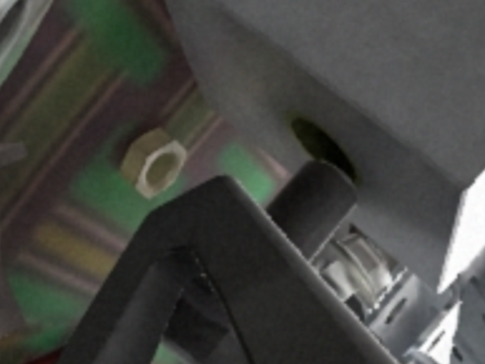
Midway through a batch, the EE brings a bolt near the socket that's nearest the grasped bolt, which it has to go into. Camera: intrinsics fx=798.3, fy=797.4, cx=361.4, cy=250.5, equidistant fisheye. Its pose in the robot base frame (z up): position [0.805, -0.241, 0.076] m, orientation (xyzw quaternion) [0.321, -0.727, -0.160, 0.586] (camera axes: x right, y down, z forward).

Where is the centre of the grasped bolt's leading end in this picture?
(335, 177)

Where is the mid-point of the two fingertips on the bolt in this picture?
(241, 254)

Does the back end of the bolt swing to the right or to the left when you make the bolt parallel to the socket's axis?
Left

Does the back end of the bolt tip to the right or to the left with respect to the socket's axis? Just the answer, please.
Right

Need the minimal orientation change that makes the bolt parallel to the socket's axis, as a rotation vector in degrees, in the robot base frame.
[-5, 1, 2]

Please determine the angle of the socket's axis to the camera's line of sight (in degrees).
73

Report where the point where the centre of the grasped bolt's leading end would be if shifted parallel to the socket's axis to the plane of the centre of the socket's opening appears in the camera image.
(343, 169)

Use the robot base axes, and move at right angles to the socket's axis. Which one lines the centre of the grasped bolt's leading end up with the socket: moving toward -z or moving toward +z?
-z

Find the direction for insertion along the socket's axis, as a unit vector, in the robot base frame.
[-0.10, -0.99, 0.00]

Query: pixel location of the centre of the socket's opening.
(323, 149)

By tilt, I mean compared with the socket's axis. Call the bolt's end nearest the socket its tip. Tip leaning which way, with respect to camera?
Away from the camera.

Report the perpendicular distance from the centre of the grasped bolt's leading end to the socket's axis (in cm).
0.44

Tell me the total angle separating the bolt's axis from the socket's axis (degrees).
6
